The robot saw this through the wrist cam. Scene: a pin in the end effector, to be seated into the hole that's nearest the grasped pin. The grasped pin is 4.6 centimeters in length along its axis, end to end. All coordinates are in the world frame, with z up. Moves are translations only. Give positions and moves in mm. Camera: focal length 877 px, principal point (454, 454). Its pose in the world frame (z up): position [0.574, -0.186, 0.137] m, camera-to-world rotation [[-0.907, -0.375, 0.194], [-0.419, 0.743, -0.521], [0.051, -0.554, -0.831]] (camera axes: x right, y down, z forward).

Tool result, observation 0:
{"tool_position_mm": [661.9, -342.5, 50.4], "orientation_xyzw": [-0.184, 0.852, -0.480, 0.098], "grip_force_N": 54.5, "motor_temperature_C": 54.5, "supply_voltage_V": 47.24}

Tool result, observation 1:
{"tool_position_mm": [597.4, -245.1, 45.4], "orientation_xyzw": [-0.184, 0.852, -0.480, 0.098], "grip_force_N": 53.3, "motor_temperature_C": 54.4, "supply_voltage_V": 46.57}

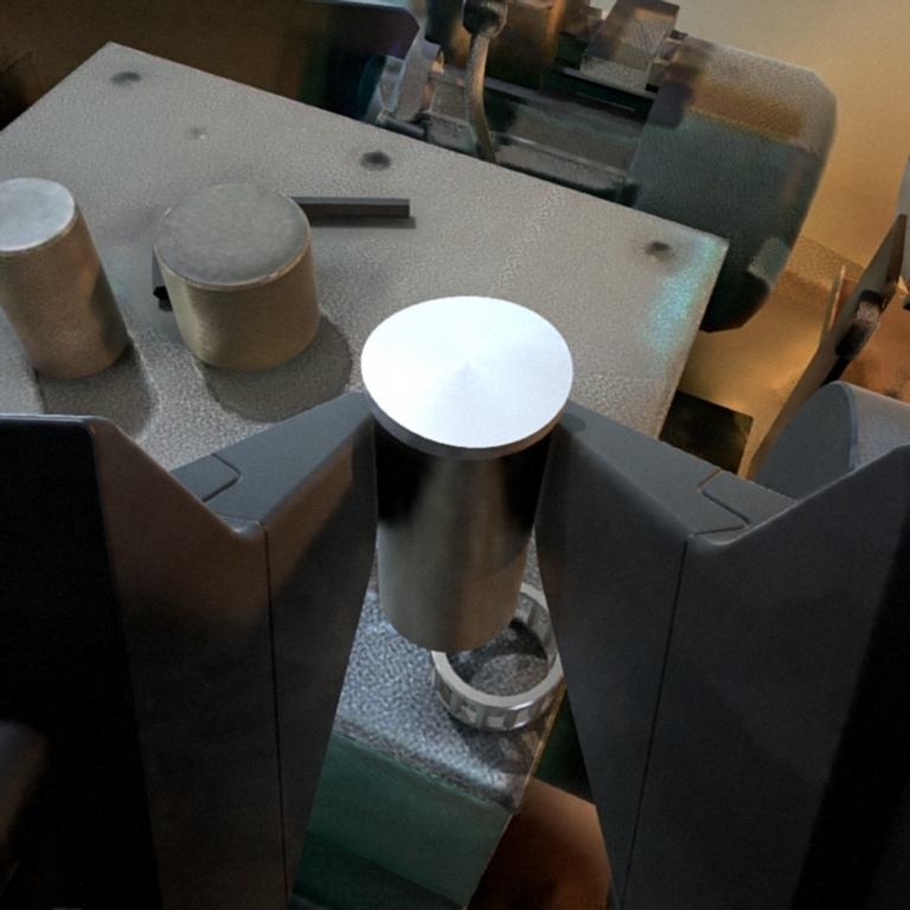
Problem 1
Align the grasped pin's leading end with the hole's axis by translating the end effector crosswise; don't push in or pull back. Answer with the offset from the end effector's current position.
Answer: [-7.3, -9.4, 0.0]
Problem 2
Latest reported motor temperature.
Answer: 54.4 C
